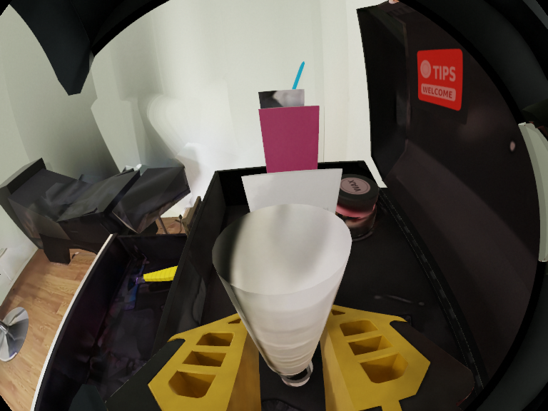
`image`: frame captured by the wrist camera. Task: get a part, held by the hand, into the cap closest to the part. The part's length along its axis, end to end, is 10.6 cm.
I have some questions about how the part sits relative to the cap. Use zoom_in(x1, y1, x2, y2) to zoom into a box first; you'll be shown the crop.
zoom_in(240, 311, 340, 411)
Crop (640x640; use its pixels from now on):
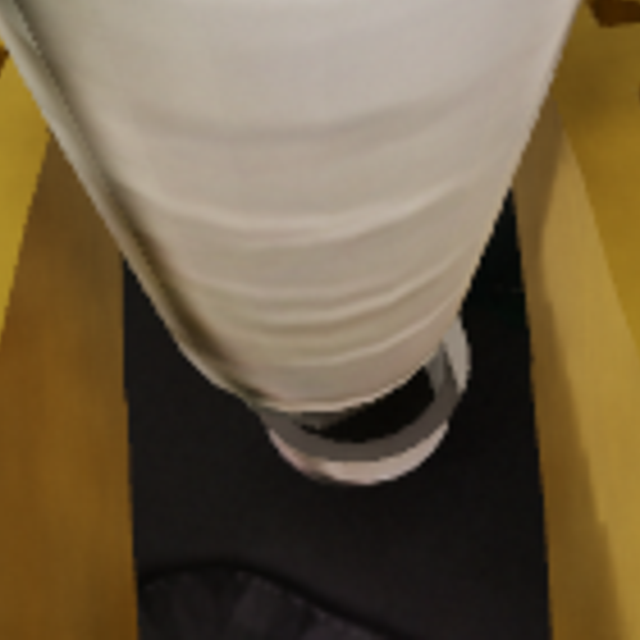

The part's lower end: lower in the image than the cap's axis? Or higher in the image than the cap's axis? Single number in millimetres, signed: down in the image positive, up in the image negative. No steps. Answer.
2.6

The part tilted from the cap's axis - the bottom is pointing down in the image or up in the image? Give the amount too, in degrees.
0°

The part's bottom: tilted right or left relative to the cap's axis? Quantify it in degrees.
Left, 1°

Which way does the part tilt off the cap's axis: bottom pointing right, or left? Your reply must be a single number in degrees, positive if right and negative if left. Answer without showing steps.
-1

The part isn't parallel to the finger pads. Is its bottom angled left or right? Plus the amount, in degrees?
Left, 1°
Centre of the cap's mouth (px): (355, 361)
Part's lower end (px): (312, 343)
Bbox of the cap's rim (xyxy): [265, 283, 445, 441]
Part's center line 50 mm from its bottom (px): (304, 156)

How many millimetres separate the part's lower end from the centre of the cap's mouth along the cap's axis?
Hard to tell from nearly end-on: roughly 10 to 28 mm. A side view would settle it.
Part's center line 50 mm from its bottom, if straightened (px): (291, 158)
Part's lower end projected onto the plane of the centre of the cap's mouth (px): (317, 386)
